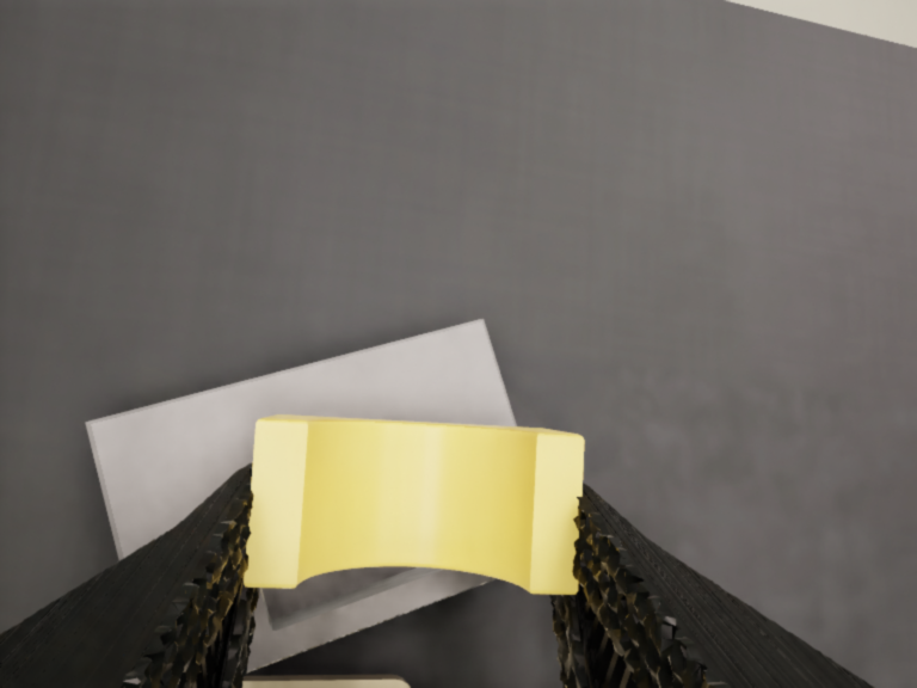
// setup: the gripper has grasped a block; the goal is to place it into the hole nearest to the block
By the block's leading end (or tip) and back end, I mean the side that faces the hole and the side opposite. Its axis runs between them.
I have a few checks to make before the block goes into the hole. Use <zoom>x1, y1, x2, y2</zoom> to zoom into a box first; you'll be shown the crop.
<zoom>80, 90, 610, 620</zoom>
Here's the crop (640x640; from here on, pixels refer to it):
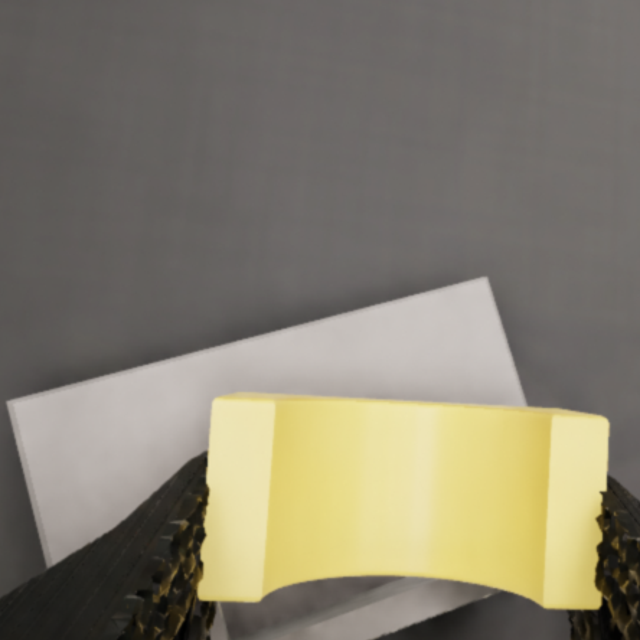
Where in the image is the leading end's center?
(397, 482)
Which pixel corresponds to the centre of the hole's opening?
(360, 527)
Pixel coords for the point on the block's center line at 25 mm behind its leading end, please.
(409, 503)
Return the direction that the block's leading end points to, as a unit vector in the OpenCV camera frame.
[-0.13, 0.07, 0.99]
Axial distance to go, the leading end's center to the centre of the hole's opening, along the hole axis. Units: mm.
Can't tell exactly when looking along the axis: probably 6 to 26 mm. A side view would help.
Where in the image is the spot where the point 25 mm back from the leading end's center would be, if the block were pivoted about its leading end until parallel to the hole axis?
(429, 482)
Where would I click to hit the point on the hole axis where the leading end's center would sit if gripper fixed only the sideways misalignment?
(380, 533)
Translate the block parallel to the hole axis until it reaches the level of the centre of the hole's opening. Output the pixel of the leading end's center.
(375, 482)
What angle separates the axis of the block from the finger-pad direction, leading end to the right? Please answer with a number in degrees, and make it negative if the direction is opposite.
-2
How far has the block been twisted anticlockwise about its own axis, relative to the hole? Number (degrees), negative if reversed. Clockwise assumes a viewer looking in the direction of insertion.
-19
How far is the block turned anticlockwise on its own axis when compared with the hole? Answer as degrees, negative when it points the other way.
-19
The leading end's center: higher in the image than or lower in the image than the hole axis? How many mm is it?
higher, 9 mm
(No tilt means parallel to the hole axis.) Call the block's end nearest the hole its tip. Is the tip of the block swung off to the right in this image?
Yes.
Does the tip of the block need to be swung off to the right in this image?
No.
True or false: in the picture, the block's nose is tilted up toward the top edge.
True
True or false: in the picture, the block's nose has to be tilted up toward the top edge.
False
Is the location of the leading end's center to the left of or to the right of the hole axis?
right
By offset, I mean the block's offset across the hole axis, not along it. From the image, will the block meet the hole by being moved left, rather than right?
Yes
